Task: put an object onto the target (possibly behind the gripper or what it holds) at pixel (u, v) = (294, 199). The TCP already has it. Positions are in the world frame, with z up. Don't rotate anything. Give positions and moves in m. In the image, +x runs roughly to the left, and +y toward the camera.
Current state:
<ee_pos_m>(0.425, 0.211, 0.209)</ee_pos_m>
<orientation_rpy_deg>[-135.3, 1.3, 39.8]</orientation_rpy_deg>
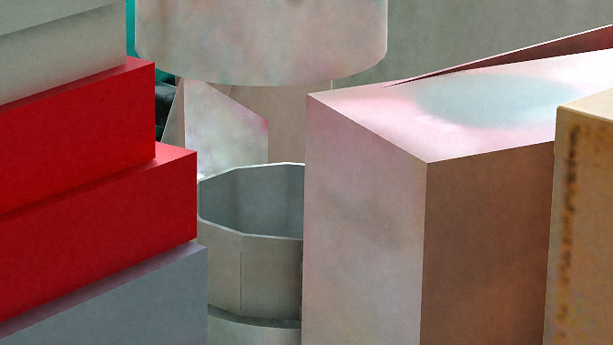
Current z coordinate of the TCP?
0.209 m
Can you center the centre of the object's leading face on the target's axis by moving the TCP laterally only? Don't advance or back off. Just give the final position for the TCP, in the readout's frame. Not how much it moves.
(0.417, 0.225, 0.209)
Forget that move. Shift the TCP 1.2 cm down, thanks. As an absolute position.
(0.425, 0.211, 0.197)
